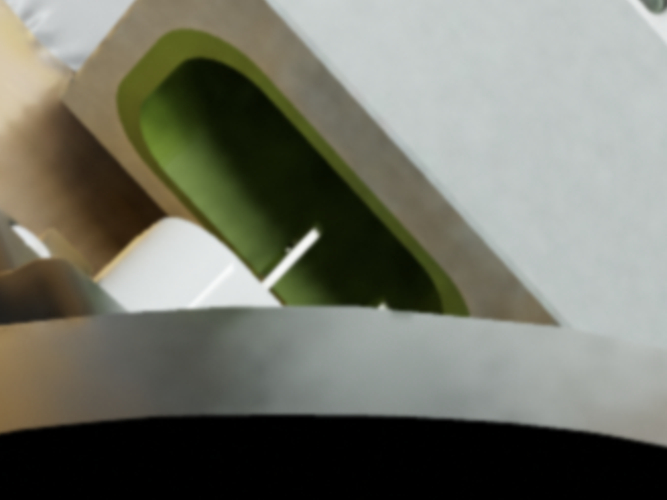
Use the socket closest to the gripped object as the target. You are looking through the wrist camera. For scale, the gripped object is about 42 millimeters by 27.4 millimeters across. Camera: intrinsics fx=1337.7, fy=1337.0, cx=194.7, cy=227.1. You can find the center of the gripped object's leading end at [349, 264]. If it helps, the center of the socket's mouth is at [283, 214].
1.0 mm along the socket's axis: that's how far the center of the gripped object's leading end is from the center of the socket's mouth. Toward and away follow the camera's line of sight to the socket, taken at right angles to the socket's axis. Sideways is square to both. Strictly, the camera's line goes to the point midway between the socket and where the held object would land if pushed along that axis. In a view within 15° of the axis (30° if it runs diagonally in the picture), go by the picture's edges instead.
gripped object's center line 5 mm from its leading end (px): [325, 290]
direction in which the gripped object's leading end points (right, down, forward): [0.66, -0.65, 0.38]
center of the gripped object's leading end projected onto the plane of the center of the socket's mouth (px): [354, 259]
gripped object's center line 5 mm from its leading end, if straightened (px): [326, 290]
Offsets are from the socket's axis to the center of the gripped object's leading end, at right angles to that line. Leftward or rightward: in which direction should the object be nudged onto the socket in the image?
Leftward
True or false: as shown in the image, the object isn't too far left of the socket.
True
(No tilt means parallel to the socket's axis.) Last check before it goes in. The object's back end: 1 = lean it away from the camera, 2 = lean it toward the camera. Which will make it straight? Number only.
2
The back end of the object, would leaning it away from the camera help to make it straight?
No
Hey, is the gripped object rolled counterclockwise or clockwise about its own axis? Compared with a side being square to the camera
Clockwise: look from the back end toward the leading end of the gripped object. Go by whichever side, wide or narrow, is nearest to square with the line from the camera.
clockwise
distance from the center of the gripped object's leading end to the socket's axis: 11.2 mm
